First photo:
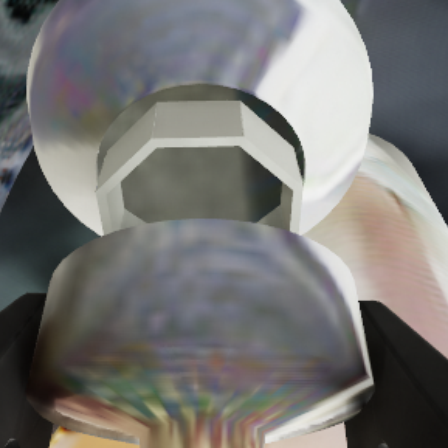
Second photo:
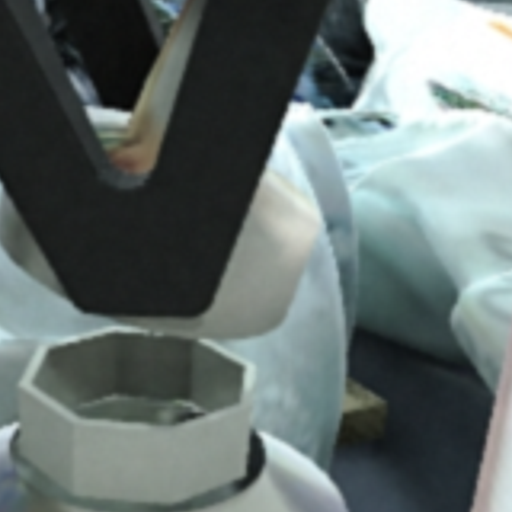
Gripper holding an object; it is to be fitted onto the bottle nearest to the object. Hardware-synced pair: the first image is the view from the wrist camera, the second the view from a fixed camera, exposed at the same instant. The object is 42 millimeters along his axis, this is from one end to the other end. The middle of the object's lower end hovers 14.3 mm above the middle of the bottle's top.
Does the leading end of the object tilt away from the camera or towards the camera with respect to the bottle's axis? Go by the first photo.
Towards

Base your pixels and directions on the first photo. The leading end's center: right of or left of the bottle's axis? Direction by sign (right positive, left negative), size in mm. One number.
0.5
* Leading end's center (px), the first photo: [203, 298]
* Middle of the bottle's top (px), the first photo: [201, 222]
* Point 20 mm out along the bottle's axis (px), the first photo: [198, 335]
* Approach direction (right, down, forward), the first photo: [-0.03, -0.58, 0.82]
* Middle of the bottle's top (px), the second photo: [141, 374]
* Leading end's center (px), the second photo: [144, 267]
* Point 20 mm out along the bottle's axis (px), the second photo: [144, 224]
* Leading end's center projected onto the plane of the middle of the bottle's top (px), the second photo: [142, 372]
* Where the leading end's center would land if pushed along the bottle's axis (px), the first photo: [204, 222]
